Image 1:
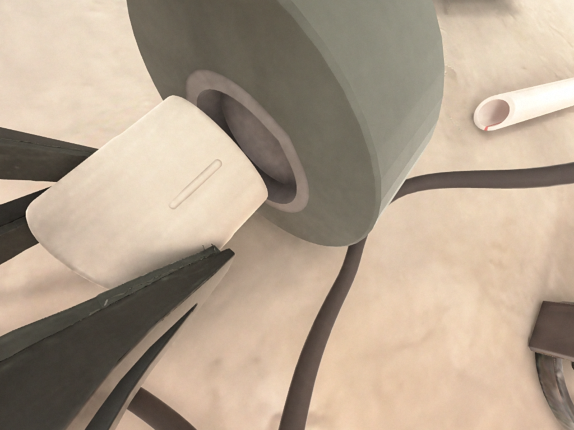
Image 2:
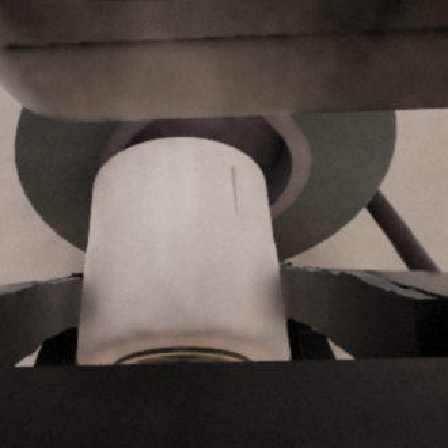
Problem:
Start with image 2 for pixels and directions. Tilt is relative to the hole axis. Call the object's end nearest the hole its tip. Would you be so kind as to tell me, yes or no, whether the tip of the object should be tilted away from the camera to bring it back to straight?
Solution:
Yes
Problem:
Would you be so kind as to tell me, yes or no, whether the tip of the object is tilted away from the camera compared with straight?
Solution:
No
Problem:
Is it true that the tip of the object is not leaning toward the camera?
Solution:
No
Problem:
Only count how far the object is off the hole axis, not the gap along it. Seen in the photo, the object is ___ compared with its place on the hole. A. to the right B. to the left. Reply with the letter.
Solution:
B
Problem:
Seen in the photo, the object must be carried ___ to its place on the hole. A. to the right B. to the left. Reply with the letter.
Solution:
A
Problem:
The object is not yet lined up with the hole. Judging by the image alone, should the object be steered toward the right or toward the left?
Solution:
Toward the right
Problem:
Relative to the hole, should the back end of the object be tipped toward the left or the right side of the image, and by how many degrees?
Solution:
Toward the right side, 2 degrees
